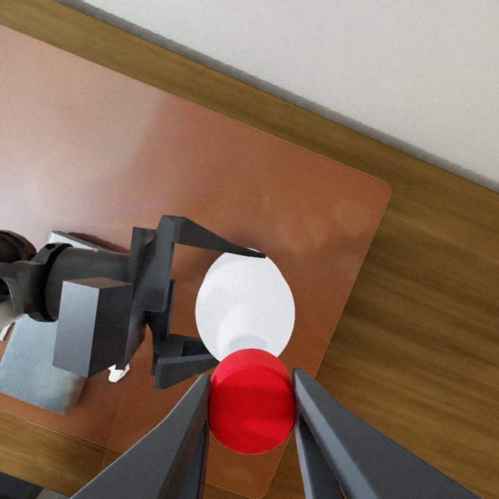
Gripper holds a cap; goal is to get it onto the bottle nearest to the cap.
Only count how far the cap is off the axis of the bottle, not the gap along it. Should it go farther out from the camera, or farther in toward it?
Farther in toward the camera, 3.1 mm.
